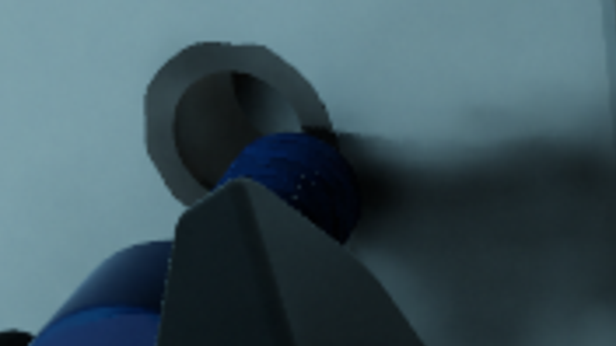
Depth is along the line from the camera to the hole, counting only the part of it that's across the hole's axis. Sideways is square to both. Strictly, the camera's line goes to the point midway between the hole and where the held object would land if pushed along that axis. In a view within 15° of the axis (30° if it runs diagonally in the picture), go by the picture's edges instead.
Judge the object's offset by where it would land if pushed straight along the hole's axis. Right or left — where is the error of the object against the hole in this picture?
Right
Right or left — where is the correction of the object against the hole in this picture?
Left
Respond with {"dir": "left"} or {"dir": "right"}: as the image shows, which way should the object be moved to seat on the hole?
{"dir": "left"}
